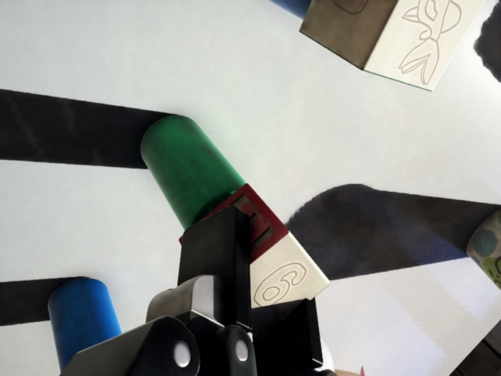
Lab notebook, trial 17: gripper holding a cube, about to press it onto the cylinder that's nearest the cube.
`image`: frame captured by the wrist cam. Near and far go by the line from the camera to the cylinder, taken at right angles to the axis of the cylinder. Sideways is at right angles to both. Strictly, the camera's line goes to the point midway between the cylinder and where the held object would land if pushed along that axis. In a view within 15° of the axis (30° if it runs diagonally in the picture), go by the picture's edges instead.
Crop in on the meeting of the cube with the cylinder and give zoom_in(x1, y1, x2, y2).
zoom_in(150, 130, 320, 300)
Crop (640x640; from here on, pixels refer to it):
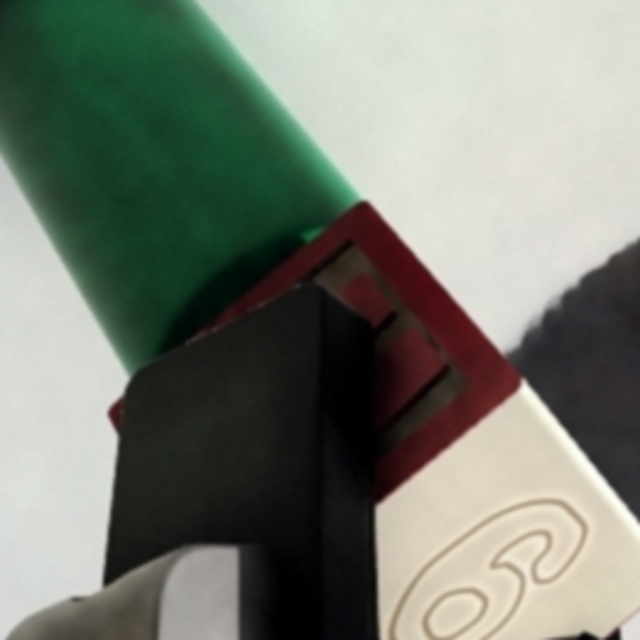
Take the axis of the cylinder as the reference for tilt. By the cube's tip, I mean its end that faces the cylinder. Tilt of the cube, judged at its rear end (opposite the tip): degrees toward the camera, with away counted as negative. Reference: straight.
7°
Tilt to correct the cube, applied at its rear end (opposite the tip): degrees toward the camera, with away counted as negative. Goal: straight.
-7°
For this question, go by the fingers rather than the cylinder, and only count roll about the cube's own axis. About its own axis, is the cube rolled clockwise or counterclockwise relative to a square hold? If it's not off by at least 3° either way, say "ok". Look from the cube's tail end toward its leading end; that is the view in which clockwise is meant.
Clockwise
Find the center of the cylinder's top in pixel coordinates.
(292, 351)
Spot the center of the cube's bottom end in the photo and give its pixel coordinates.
(322, 394)
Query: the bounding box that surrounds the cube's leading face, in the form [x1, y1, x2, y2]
[102, 192, 516, 573]
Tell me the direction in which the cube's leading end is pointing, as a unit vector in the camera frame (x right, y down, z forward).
[-0.40, -0.47, 0.78]
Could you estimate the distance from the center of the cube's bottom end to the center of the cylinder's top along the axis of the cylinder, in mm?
6.2 mm
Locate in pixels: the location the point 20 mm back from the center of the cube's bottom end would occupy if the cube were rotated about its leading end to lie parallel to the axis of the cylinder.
(421, 542)
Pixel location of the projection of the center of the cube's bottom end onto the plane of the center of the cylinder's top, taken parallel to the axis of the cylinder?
(295, 353)
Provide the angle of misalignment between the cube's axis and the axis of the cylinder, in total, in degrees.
7°
